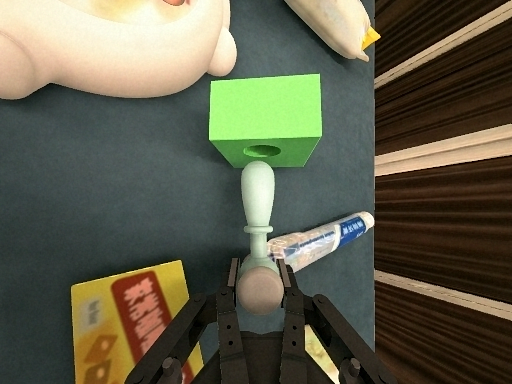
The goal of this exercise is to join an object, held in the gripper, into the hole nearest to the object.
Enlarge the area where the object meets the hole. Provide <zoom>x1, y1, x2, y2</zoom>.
<zoom>160, 100, 370, 310</zoom>
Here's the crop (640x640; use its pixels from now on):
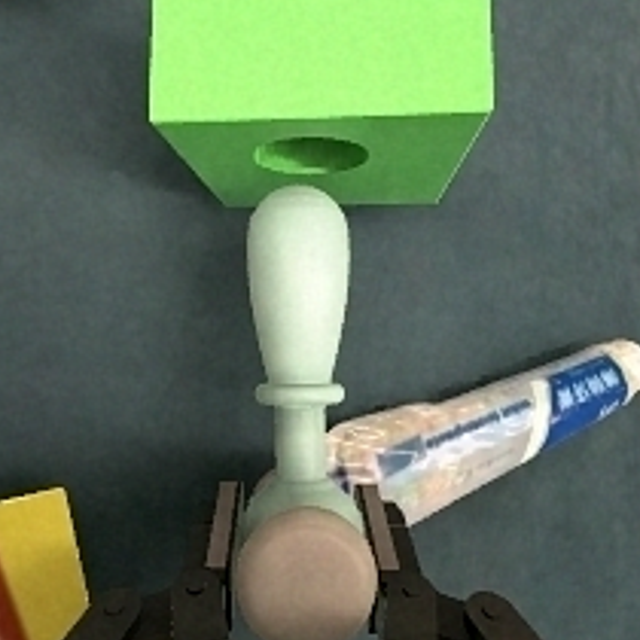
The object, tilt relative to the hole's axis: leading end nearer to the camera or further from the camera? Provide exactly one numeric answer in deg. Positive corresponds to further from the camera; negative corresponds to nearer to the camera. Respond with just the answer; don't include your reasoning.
1
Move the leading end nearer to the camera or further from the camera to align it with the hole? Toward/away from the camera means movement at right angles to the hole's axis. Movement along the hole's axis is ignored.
nearer
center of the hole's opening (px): [310, 157]
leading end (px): [297, 186]
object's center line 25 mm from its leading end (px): [298, 262]
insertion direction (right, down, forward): [0.01, -0.99, 0.12]
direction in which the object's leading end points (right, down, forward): [-0.01, -0.99, 0.14]
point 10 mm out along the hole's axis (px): [310, 191]
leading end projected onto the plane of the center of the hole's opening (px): [297, 179]
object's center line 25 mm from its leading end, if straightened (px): [297, 262]
